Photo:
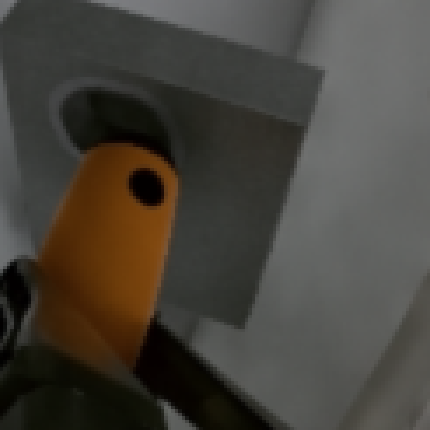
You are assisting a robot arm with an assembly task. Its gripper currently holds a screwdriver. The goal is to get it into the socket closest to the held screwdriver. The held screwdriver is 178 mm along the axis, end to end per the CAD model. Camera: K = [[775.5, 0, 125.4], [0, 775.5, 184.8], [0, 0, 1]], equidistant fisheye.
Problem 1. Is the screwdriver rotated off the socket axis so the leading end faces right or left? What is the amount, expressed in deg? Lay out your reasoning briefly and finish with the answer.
Leading end at (136, 153)
30 mm back along its center line: (101, 263)
If it were straight, that would be at (83, 258)
The difference has a component of 17.9 px right
At about 4.77 px/mm, that's 17.9 / 4.77 = 3.8 mm
Its tail end leans asin(3.8 / 30) = 7° that way, so its leading end points left
Final answer: Left, 7°

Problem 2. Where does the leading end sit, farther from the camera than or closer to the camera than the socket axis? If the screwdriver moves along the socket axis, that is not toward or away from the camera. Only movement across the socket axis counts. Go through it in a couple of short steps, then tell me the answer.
Leading end at (136, 153), socket at (114, 132)
Gap along the axis ≈ 5.6 mm
Pushed straight in, it lands at (145, 136)
Its miss has a component of 10.4 px closer to the camera
Scale that way ≈ 2.49 px/mm
Offset = 10.4 / 2.49 = 4.2 mm
Final answer: Closer

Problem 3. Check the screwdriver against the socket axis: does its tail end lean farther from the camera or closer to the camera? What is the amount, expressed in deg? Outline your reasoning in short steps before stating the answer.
Leading end at (136, 153)
30 mm back along its center line: (101, 263)
If it were straight, that would be at (83, 258)
The difference has a component of 2.4 px closer to the camera
At about 2.13 px/mm, that's 2.4 / 2.13 = 1.1 mm
Its tail end leans asin(1.1 / 30) = 2° that way, so its leading end points farther from the camera
Final answer: Closer, 2°
